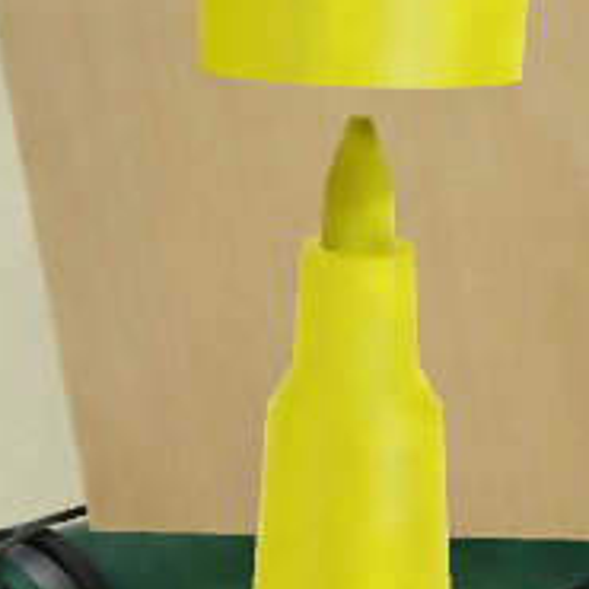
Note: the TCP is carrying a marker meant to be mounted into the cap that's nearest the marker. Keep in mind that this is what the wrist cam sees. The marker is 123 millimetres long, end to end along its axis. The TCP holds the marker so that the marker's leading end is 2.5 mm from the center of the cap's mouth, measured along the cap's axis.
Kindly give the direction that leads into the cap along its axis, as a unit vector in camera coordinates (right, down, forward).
[0.03, -0.98, -0.19]

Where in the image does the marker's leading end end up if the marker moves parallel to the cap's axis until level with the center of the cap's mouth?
[361, 60]

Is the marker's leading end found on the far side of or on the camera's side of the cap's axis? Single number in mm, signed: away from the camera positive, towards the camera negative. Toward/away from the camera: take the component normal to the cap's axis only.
6

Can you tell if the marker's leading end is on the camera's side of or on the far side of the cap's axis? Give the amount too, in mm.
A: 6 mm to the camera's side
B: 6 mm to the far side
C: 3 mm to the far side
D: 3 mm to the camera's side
B

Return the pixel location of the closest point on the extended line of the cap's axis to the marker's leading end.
[358, 133]

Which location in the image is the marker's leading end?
[359, 117]

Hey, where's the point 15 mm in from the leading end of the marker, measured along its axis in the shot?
[354, 426]

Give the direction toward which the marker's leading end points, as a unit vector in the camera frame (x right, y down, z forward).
[0.02, -0.97, -0.26]

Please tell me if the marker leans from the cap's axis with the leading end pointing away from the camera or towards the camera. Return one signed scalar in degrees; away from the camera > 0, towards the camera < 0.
-4
